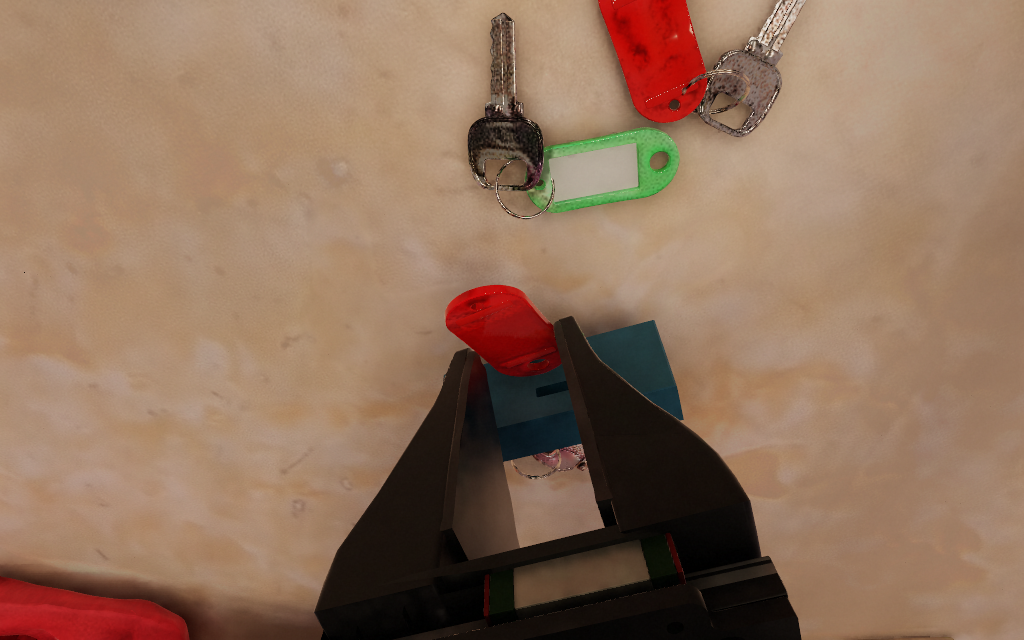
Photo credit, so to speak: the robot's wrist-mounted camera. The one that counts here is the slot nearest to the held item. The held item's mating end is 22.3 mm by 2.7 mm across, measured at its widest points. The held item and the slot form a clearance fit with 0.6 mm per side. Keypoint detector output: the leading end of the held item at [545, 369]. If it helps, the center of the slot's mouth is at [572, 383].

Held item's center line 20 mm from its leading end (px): [518, 342]
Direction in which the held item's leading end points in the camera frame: [0.42, 0.43, 0.80]
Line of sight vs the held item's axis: 32 degrees
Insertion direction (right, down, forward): [0.30, 0.70, 0.64]
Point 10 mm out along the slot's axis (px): [564, 362]
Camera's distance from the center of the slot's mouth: 19.5 cm
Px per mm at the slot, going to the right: 3.2
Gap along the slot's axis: 9.4 mm
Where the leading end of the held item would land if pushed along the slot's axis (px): [553, 388]
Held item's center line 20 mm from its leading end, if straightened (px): [526, 322]
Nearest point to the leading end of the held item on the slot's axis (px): [565, 364]
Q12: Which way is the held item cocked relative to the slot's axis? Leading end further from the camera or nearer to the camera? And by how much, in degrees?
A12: Further, 16 degrees
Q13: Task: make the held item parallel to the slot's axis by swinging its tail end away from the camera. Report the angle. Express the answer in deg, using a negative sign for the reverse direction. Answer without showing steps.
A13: 16
